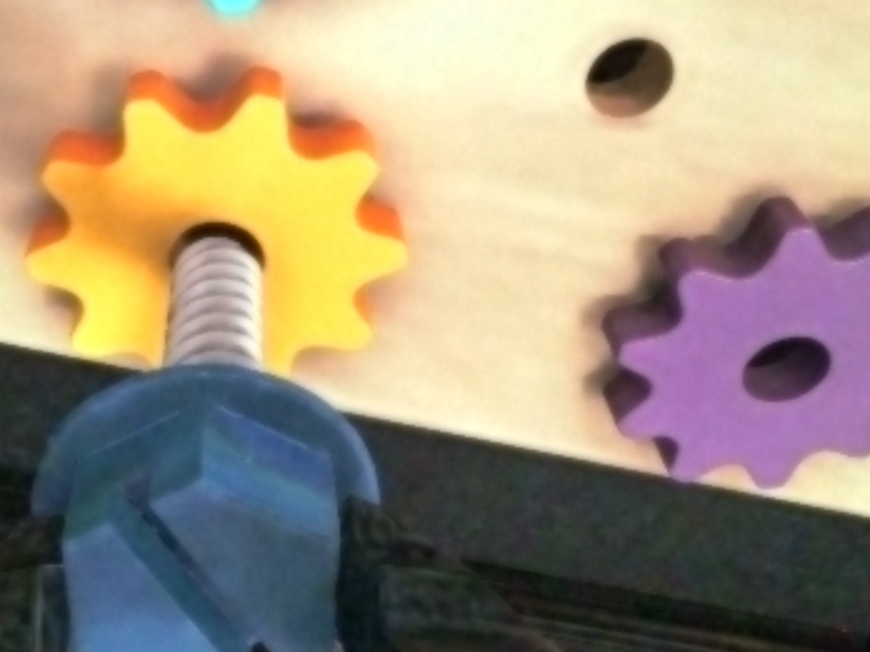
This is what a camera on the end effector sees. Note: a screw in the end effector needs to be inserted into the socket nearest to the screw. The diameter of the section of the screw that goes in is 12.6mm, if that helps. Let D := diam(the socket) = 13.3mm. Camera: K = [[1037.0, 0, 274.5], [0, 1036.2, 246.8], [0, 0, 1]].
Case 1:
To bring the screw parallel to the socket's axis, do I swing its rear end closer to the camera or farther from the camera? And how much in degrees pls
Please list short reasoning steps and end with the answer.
Leading end at (213, 270)
50 mm back along its center line: (199, 528)
If it were straight, that would be at (198, 561)
The difference has a component of 31.7 px closer to the camera
At about 6.85 px/mm, that's 31.7 / 6.85 = 4.6 mm
Its rear end leans asin(4.6 / 50) = 5° that way, so its leading end points farther from the camera
Answer: 5° farther
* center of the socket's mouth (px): (216, 262)
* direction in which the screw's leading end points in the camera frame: [-0.03, -0.48, 0.88]
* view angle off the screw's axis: 30°
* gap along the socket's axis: 2.2 mm
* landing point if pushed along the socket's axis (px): (213, 261)
